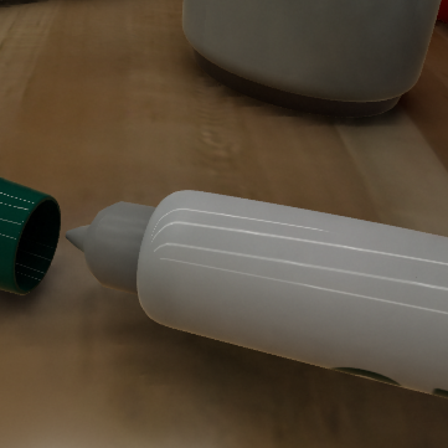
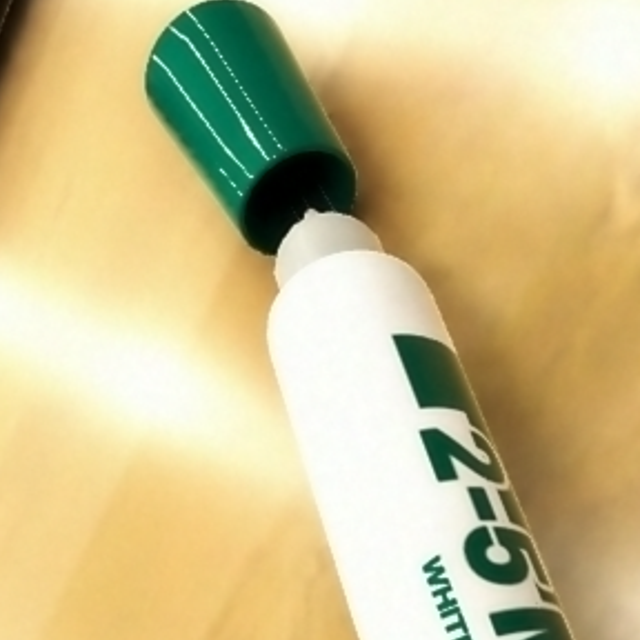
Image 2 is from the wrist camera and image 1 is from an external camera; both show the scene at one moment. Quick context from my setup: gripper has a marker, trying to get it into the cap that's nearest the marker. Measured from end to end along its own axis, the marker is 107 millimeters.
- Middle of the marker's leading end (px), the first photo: (67, 234)
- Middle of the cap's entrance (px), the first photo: (38, 245)
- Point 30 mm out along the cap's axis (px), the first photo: (240, 308)
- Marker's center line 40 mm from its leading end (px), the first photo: (356, 296)
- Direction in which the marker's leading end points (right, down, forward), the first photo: [-0.85, -0.20, 0.49]
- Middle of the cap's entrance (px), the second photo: (300, 205)
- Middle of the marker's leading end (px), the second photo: (310, 212)
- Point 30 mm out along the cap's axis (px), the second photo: (428, 406)
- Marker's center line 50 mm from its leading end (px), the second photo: (452, 600)
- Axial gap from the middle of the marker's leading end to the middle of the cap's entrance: 4.1 mm
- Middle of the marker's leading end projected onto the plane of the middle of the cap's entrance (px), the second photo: (293, 186)
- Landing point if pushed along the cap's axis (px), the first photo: (41, 227)
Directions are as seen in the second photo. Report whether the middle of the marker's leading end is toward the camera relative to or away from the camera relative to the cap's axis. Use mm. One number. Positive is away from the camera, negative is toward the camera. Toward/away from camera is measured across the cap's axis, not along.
-2.8
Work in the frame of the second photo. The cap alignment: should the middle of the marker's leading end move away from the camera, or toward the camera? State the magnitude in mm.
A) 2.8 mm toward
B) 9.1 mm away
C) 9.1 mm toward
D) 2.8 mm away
D
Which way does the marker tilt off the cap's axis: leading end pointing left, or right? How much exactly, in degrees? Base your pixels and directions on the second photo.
Right, 9°
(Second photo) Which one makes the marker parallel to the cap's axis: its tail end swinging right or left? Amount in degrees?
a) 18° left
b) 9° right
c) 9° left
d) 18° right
b
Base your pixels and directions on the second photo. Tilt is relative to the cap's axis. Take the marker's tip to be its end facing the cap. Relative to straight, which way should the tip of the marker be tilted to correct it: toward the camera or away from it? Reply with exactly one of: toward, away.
toward
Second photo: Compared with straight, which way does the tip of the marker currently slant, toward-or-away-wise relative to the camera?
Away from the camera
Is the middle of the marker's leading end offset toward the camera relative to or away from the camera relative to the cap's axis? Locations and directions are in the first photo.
Toward
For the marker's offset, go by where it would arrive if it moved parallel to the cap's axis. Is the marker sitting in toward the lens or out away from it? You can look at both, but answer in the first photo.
in
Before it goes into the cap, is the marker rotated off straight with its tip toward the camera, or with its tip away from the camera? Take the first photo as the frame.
It's rotated with its tip away from the camera.
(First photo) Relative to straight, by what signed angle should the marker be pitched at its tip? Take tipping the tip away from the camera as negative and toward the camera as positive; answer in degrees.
+12°
